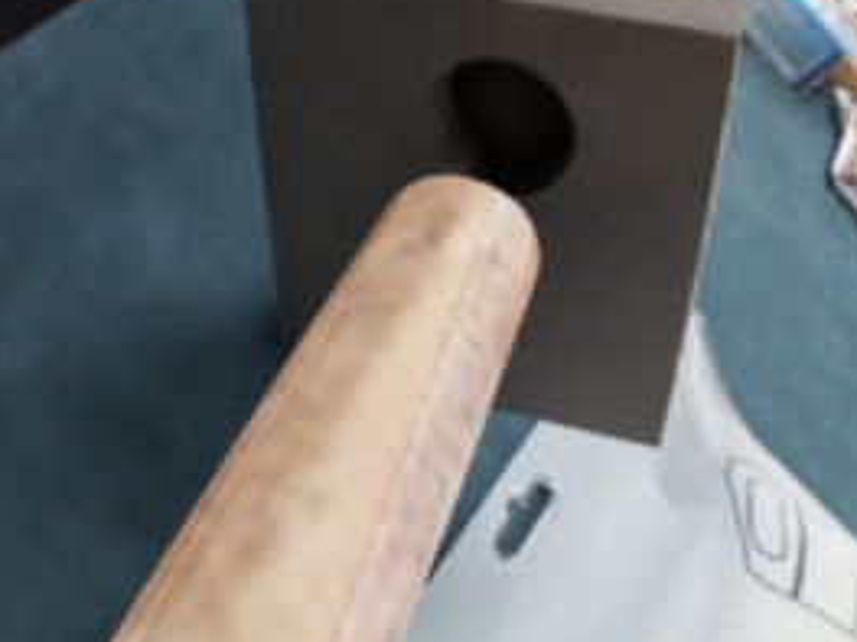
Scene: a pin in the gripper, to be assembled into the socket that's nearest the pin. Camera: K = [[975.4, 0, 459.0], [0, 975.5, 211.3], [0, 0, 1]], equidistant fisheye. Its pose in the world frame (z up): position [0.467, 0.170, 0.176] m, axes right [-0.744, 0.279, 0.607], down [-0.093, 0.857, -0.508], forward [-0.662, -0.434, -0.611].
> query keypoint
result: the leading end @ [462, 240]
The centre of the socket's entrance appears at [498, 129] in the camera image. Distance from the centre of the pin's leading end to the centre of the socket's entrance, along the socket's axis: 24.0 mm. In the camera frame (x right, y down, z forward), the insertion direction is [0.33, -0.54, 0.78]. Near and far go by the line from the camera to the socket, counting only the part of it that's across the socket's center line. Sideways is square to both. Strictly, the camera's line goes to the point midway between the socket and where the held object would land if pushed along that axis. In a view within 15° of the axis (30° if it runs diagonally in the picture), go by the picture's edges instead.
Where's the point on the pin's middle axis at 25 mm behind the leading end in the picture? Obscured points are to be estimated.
[415, 335]
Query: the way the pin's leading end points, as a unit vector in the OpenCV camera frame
[0.26, -0.49, 0.83]
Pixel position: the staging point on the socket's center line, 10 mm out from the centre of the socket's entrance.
[479, 158]
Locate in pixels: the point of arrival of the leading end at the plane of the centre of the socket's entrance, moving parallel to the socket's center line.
[507, 164]
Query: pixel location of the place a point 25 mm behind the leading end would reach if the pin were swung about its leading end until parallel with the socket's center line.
[402, 342]
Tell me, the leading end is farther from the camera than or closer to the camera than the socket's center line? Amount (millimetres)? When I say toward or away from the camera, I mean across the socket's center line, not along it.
5.2 mm farther
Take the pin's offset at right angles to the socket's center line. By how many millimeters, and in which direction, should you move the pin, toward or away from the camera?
5.2 mm toward the camera
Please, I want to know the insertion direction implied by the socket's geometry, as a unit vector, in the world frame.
[-0.71, -0.70, 0.00]
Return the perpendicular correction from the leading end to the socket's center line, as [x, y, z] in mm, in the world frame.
[4.0, -4.1, 3.8]
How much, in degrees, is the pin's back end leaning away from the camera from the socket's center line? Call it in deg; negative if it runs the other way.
-5
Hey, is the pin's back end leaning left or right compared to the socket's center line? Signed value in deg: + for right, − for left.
2
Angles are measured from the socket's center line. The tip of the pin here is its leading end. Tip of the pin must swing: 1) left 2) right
2
